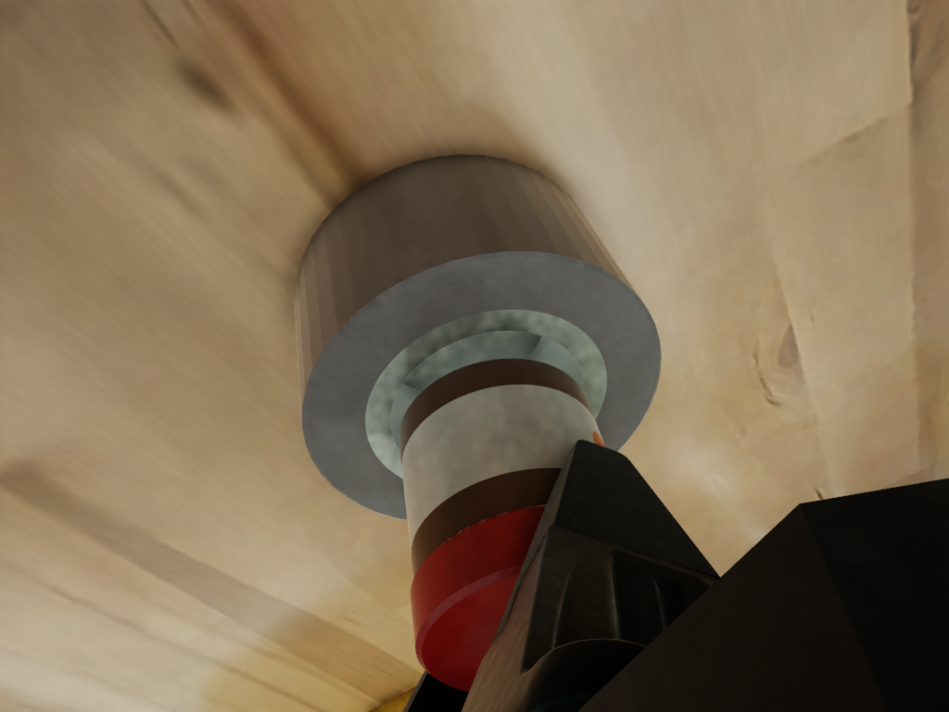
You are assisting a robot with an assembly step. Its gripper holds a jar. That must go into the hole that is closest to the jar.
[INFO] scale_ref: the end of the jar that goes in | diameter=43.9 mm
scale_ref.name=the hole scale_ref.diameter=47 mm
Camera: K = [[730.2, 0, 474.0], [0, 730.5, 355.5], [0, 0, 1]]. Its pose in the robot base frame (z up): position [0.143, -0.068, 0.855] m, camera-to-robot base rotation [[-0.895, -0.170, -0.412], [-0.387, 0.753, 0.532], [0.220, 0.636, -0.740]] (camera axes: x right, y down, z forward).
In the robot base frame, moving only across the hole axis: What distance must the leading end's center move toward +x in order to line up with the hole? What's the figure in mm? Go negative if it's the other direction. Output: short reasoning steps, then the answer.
Move to the right ≈ 0.2 mm, along [-0.79, -0.61, 0.00]
Move away from the viewer ≈ 0.5 mm, along [-0.61, 0.79, 0.00]
x: 0.2 × -0.79 + 0.5 × -0.61 = -0.5 mm
Final answer: -0.5
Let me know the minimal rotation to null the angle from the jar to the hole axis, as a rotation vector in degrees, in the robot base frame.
[2, -3, 0]
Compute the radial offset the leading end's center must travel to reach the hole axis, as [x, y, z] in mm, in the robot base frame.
[-0.4, 0.3, 0.0]
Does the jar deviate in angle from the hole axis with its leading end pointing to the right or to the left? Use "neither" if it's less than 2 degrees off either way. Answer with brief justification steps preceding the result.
Leading end at (493, 425)
30 mm back along its center line: (520, 533)
If it were straight, that would be at (529, 531)
The difference has a component of 9.8 px to the left
At about 5.0 px/mm, that's 9.8 / 5.0 = 2.0 mm
Its tail end leans asin(2.0 / 30) = 4° that way, so its leading end points to the right
Final answer: Right
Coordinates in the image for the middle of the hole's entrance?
(489, 409)
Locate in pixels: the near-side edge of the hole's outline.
(465, 338)
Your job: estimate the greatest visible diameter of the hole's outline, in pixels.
200 px
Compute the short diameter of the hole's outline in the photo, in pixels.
137 px
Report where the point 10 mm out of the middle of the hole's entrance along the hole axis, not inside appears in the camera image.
(499, 440)
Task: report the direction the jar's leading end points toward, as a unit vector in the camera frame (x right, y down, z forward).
[-0.16, -0.65, 0.74]
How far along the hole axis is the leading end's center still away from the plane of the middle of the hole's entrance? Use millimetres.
5.5 mm
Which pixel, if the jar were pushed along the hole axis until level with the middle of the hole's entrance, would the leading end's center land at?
(488, 408)
